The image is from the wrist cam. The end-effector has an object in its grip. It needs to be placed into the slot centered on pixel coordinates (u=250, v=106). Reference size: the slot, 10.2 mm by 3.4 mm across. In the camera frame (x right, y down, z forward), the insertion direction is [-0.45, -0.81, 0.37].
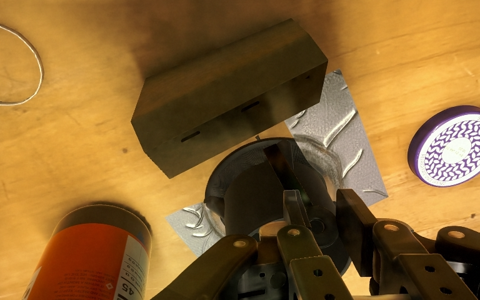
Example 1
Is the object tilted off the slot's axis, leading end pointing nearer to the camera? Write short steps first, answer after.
If it were straight, the object would be seen about 70° from end-on
It's seen about 66° from end-on
Its tail end leans 70 - 66 = 4° nearer to the camera, so its leading end points further from the camera
Final answer: No

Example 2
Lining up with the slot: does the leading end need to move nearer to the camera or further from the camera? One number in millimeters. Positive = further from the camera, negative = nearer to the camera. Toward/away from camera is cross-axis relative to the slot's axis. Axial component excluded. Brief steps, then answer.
Leading end at (269, 146), slot at (250, 106)
Gap along the axis ≈ 16.3 mm
Pushed straight in, it lands at (254, 121)
Its miss has a component of 15.5 px further from the camera
Scale that way ≈ 0.84 px/mm
Offset = 15.5 / 0.84 = 18.5 mm
Final answer: -18.5

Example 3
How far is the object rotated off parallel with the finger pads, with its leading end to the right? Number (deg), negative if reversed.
-24
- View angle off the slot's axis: 63°
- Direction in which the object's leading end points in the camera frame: [-0.43, -0.79, 0.44]
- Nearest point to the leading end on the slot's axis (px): (266, 132)
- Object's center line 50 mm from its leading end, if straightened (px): (320, 231)
